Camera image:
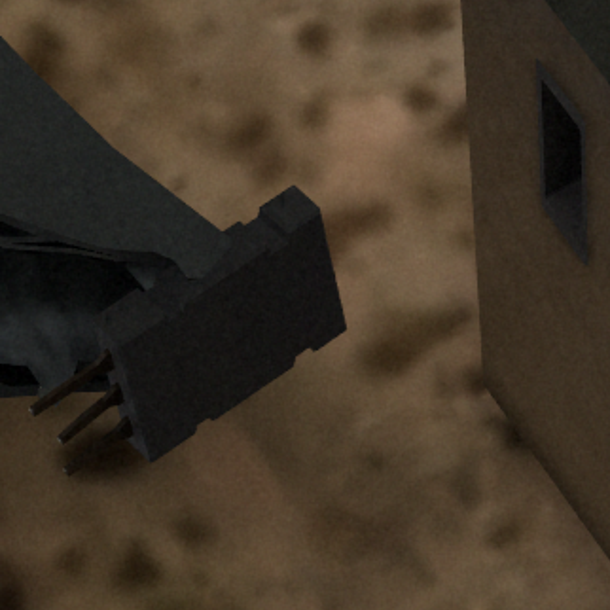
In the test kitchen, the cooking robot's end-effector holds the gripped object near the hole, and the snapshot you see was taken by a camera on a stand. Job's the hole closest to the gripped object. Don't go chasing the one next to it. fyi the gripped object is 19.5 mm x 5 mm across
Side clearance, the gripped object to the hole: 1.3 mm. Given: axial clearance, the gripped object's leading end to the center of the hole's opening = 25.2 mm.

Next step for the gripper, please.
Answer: Tilt the gripped object's tail end 6 degrees up in the image and 4 degrees away from the camera, pivoting on its leading end. Twist it 9 degrees clockwise, as seen from its tail end. Shift the gripped object 2.9 mm down in the image and 8.3 mm toward the camera. Then slide it straight in.

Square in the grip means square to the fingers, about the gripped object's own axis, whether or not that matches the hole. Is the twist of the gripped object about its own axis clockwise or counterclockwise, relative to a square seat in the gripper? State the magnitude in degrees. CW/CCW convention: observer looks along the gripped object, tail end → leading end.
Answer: Counterclockwise, 12 degrees

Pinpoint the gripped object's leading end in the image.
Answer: (321, 258)

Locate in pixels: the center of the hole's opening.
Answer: (562, 164)

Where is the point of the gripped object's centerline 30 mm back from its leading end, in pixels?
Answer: (85, 417)

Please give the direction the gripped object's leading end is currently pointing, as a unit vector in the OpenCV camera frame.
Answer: [0.76, -0.53, 0.38]

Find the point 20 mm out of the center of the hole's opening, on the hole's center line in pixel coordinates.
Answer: (395, 251)

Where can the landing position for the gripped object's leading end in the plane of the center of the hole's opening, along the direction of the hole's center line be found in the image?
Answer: (529, 149)
